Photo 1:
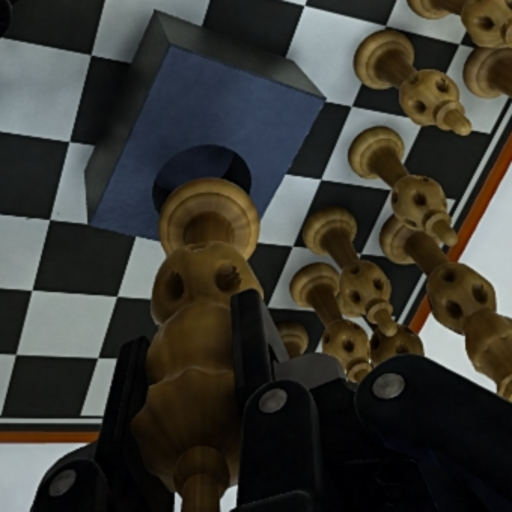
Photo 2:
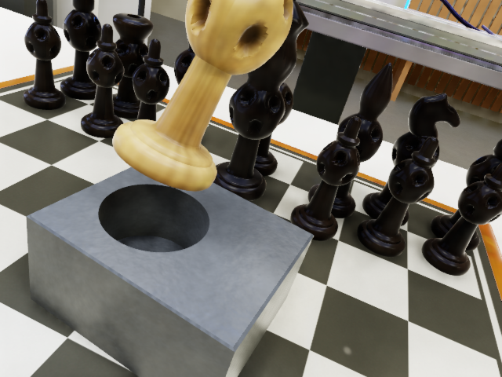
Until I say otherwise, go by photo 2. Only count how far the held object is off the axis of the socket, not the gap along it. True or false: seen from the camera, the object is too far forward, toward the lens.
False
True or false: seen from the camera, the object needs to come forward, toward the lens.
True
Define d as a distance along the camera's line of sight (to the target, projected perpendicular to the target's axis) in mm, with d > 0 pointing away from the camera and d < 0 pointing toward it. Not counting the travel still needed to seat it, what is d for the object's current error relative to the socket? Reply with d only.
2
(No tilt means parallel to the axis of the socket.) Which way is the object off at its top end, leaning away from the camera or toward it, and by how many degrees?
Away from the camera, 11°
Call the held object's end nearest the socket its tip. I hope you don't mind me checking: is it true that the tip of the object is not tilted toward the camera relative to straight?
No
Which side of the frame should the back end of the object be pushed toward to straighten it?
Left
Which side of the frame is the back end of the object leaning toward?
Right
